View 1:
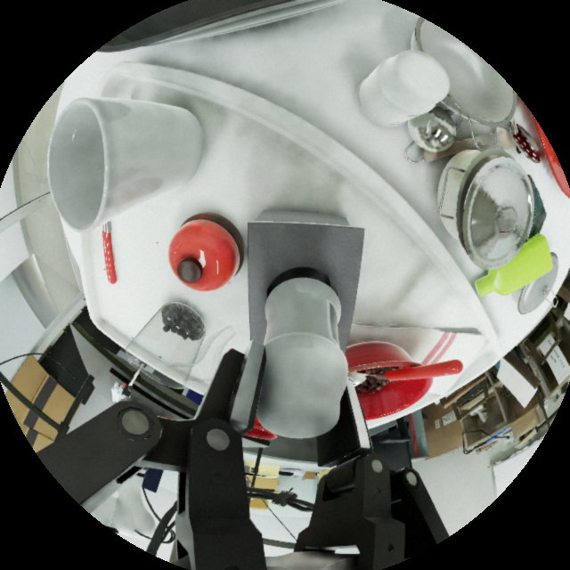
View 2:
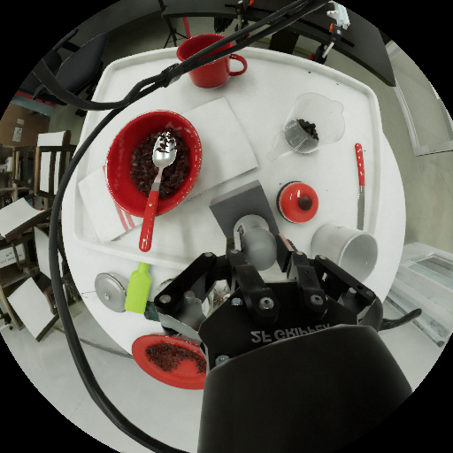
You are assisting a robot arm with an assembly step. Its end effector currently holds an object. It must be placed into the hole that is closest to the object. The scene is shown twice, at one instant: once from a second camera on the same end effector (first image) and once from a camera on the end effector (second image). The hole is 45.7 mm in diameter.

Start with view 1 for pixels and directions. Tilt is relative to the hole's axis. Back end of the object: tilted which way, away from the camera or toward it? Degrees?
Away from the camera, 5°

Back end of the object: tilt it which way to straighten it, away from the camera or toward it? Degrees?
Toward the camera, 5°

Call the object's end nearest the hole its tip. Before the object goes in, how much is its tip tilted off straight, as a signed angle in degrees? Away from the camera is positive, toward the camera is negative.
-5°

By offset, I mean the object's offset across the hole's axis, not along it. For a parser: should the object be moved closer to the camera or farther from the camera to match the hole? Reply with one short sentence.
It should be moved closer to the camera.

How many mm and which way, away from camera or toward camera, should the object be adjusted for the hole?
2.2 mm toward the camera.

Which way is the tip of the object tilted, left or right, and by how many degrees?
Right, 8 degrees

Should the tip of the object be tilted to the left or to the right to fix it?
The tip should be tilted to the left.

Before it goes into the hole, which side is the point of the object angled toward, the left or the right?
It's angled toward the right.
